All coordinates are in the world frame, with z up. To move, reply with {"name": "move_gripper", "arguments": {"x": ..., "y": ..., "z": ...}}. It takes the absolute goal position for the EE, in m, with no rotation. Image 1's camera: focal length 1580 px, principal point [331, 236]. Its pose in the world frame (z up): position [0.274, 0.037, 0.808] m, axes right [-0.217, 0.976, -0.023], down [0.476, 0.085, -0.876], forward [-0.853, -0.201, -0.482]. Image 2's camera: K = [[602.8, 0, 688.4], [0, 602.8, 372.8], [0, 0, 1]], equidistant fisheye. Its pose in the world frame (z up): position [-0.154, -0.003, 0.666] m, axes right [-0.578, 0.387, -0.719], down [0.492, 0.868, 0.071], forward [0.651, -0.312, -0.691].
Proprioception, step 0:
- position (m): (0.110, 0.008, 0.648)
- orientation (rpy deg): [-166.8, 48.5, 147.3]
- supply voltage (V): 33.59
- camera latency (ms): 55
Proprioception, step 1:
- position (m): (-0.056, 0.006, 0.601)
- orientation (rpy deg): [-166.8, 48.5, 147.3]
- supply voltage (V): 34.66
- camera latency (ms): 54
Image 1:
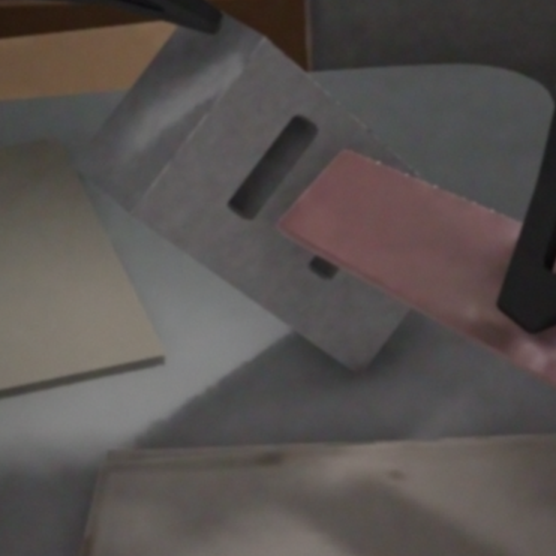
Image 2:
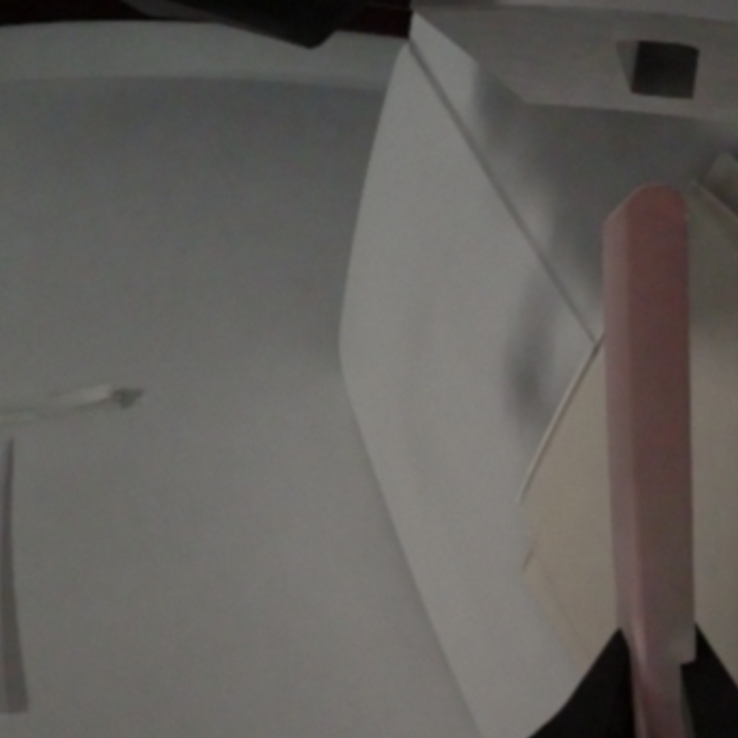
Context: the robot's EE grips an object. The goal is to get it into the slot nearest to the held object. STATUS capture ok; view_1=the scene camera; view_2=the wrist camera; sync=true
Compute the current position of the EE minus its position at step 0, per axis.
(-0.166, -0.002, -0.047)
